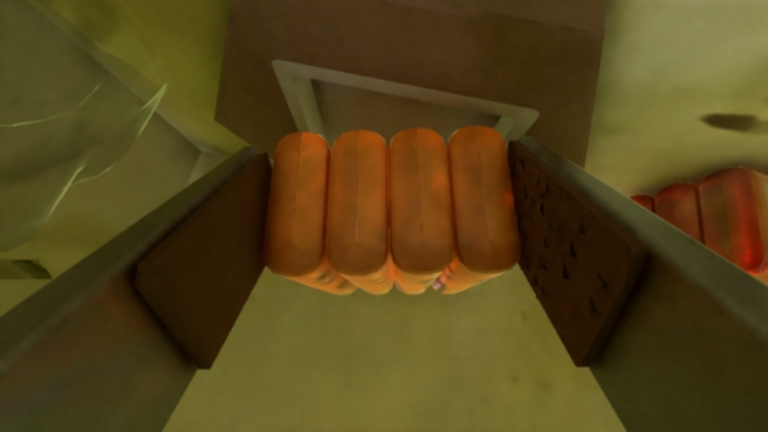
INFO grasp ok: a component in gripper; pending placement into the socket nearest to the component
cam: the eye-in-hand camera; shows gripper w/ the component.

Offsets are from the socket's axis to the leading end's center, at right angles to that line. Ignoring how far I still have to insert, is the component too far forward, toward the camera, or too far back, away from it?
It's too far forward.
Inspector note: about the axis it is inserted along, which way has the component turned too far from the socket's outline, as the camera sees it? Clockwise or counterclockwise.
counterclockwise
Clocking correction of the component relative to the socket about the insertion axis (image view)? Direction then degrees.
CW 5 deg
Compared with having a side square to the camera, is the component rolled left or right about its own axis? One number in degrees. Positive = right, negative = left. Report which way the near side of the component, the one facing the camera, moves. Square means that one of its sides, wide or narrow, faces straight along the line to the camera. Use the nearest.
-1
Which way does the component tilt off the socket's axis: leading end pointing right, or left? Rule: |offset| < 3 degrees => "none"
left
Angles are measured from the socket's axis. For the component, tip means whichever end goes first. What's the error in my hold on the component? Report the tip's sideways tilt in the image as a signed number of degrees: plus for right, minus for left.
-12°
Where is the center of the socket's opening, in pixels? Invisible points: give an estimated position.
(394, 157)
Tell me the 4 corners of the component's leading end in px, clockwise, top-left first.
(282, 130), (496, 122), (453, 208), (333, 211)
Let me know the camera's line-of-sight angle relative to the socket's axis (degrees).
61 degrees
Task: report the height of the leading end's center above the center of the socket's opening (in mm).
12.7 mm
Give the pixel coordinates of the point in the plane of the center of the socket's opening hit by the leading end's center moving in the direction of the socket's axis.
(397, 151)
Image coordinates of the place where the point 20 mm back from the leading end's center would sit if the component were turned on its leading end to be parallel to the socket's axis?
(380, 229)
